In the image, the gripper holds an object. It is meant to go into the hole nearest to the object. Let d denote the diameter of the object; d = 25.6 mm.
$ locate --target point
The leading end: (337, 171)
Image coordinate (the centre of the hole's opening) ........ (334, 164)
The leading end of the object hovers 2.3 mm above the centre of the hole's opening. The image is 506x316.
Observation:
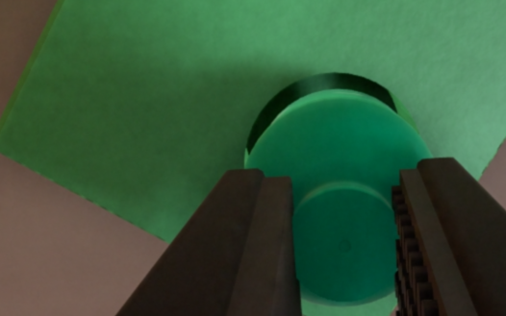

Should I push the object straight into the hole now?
No. Tilt the object's rear end 4° right, pivoting on its leading end. Then guide it straight in.
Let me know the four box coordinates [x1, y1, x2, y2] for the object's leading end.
[256, 88, 418, 249]
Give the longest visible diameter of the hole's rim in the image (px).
180 px
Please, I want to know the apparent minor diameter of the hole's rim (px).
176 px
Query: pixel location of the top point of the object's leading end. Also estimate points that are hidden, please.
(337, 88)
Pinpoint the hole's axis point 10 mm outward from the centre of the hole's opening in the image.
(340, 179)
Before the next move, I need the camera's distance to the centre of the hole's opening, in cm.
14.6 cm
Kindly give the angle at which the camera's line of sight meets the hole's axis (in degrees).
13°
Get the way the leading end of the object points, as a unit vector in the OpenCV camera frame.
[-0.03, -0.36, 0.93]
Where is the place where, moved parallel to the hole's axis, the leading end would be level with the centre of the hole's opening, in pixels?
(336, 168)
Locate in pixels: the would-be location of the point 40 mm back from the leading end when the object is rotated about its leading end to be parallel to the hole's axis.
(368, 250)
